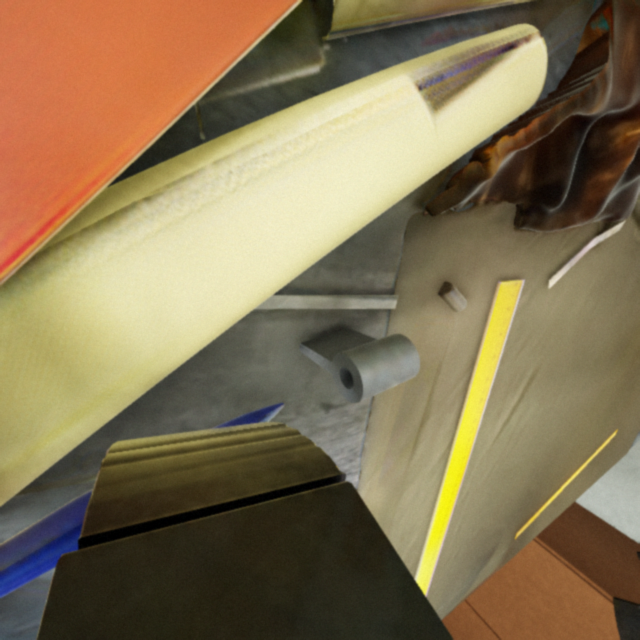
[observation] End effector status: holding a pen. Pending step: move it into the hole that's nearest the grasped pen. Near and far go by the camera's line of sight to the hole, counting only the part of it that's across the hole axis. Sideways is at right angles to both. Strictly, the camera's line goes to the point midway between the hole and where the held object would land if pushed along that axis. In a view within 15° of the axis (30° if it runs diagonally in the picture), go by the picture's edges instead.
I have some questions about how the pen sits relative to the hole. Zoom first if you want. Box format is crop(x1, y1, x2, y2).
crop(200, 320, 370, 490)
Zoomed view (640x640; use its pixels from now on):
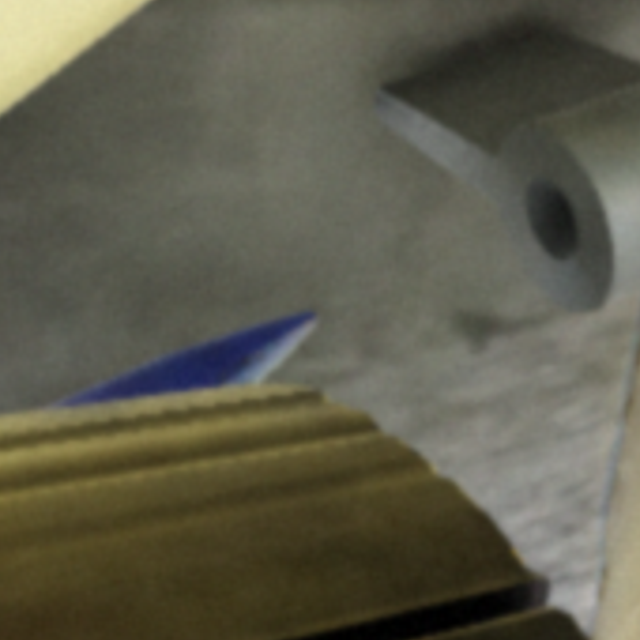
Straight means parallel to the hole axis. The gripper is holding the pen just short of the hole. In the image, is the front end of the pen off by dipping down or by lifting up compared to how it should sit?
up
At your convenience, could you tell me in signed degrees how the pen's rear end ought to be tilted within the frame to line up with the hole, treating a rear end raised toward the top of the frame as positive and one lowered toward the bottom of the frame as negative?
+6.1°
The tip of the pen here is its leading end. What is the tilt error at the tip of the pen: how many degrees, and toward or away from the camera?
26.9° away from the camera
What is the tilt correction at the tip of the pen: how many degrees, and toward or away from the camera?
26.9° toward the camera
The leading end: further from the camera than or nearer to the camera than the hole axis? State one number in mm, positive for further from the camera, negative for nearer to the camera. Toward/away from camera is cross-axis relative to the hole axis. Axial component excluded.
0.2
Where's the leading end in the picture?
(312, 317)
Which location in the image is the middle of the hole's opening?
(551, 219)
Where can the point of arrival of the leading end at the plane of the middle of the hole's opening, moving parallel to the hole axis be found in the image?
(551, 222)
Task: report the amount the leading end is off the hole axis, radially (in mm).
0.4 mm
